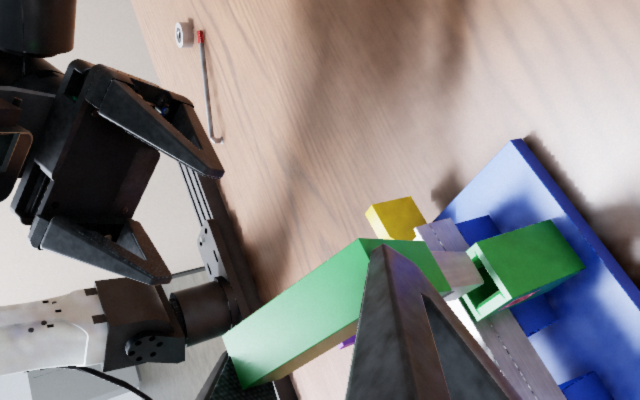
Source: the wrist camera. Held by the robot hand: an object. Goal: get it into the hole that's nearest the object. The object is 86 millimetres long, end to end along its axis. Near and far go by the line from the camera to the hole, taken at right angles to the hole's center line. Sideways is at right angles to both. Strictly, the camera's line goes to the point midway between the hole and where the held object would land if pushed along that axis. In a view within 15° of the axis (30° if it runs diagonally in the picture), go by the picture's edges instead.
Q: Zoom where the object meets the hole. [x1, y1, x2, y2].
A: [350, 150, 550, 350]
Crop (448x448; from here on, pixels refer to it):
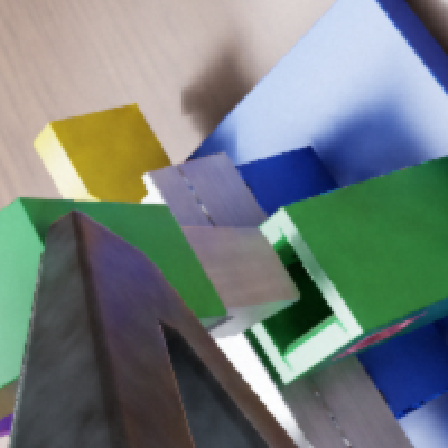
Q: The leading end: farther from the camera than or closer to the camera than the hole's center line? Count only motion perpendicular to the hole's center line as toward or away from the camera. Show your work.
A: Leading end at (258, 281), hole at (283, 297)
Gap along the axis ≈ 8.7 mm
Pushed straight in, it lands at (292, 269)
Its miss has a component of 19.0 px closer to the camera
Scale that way ≈ 3.95 px/mm
Offset = 19.0 / 3.95 = 4.8 mm
Answer: Closer
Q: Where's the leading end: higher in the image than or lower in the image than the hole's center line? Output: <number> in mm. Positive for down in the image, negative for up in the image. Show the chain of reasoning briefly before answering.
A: Leading end at (258, 281), hole at (283, 297)
Gap along the axis ≈ 8.7 mm
Pushed straight in, it lands at (292, 269)
Its miss has a component of 23.6 px up in the image
Scale that way ≈ 5.61 px/mm
Offset = 23.6 / 5.61 = 4.2 mm
Answer: -4.2
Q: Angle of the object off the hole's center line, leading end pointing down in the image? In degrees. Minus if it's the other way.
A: +5
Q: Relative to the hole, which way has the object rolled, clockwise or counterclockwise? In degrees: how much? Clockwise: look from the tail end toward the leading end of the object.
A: Clockwise, 2°
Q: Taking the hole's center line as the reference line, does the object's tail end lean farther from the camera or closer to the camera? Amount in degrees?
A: Closer, 26°
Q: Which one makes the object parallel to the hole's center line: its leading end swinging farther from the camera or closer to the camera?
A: Closer
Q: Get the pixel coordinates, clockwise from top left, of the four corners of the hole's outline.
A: (236, 279), (284, 238), (335, 317), (282, 354)
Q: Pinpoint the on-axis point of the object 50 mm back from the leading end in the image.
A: (130, 292)
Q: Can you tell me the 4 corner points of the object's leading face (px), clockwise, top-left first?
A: (216, 268), (268, 236), (303, 294), (248, 325)
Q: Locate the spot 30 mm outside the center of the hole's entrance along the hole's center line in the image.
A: (164, 341)
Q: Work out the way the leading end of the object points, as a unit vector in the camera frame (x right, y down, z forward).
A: [0.60, 0.09, 0.80]
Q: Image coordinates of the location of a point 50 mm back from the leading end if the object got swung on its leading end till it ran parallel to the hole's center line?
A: (36, 360)
